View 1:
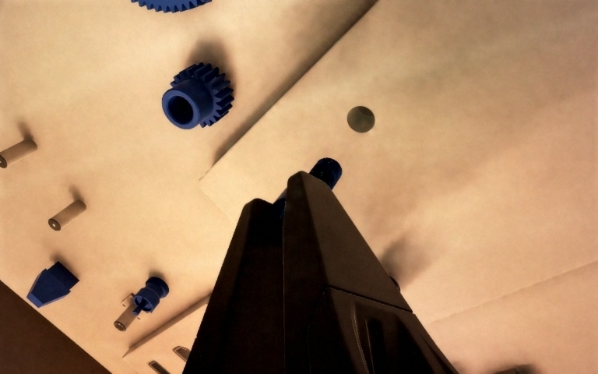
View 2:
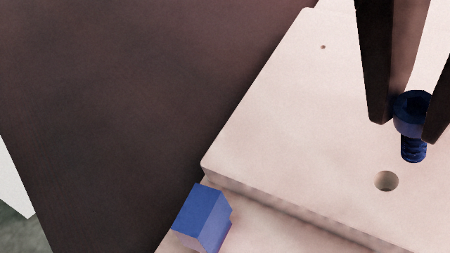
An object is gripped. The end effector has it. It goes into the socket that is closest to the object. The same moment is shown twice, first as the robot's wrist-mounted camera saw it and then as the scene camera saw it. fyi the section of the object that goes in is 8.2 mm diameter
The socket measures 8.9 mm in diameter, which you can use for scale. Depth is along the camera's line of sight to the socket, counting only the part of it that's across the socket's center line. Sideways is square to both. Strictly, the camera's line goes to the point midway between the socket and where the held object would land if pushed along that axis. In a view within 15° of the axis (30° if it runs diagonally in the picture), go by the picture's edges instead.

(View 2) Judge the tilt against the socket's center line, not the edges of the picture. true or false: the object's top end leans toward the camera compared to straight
true
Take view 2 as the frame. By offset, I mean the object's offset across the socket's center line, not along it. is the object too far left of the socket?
no
